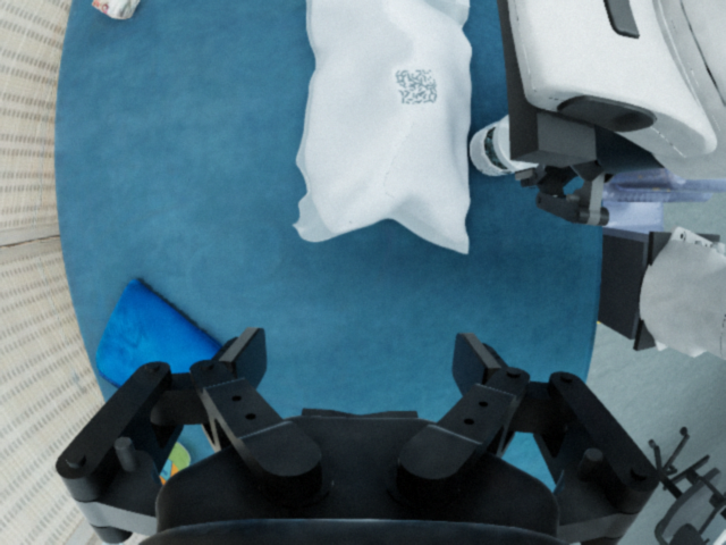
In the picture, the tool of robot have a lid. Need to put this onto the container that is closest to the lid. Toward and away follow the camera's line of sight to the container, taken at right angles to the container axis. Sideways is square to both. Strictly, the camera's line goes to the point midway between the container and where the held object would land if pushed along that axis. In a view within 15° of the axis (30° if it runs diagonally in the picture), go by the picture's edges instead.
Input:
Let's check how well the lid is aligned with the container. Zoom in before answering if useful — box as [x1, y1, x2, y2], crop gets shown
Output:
[460, 70, 580, 190]
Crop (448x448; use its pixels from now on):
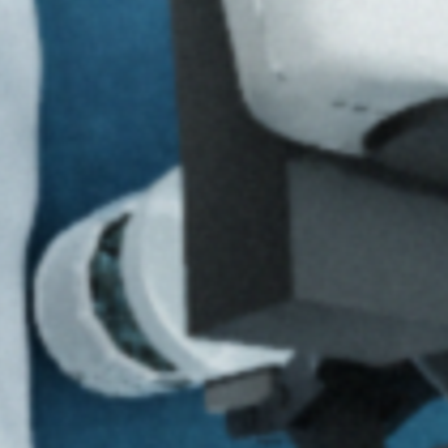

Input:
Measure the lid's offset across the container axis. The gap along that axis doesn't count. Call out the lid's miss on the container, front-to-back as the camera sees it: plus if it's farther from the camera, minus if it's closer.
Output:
+2.6 mm

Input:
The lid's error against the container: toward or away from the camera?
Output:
Away
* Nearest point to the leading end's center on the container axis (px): [216, 271]
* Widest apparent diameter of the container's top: 186 px
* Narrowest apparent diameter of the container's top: 159 px
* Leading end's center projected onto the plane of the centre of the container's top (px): [179, 291]
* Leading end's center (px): [227, 274]

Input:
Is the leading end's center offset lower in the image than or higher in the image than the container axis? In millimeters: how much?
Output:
1.7 mm lower

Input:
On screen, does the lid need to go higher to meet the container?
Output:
Yes
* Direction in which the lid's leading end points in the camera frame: [0.05, -0.17, 0.98]
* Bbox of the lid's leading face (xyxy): [121, 165, 327, 388]

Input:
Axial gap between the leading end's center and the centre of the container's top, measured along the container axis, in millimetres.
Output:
Hard to tell at this size: about 7 to 42 mm. A closer look would help.
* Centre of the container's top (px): [168, 288]
